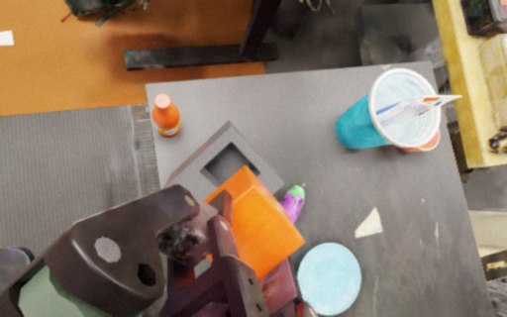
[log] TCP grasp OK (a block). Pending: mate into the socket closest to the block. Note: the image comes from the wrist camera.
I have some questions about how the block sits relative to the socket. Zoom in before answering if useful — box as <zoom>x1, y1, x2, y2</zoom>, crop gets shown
<zoom>140, 70, 360, 290</zoom>
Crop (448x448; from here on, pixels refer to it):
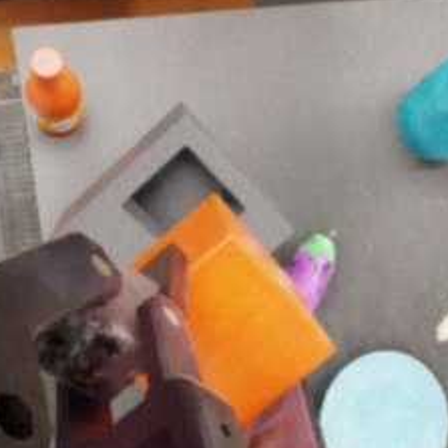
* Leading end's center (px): (208, 284)
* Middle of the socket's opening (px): (184, 206)
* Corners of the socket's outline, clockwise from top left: (120, 205), (185, 144), (246, 208), (183, 265)
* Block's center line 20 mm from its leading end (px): (213, 309)
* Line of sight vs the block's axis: 23°
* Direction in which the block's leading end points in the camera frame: [-0.12, -0.22, 0.97]
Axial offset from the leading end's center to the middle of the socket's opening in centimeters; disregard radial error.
Can't tell exactly at this size: about 10.00 to 13.20 cm. A closer look would settle it.
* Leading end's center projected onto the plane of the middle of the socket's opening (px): (192, 190)
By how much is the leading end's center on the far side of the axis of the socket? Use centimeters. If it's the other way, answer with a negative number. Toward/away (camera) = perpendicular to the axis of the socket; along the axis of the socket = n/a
-0.82
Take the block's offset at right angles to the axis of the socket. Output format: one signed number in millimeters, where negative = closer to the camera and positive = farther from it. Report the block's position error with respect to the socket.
-8.2
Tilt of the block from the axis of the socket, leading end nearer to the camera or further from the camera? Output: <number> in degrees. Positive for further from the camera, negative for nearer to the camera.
3
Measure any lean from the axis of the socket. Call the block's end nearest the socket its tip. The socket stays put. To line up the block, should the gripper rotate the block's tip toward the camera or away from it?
Rotate the tip 3° toward the camera.
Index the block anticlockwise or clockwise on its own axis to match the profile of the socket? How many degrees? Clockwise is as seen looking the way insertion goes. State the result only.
2° anticlockwise
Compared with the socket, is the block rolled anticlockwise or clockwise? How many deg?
2° clockwise
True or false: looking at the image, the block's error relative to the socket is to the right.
True
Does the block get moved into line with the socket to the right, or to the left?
left
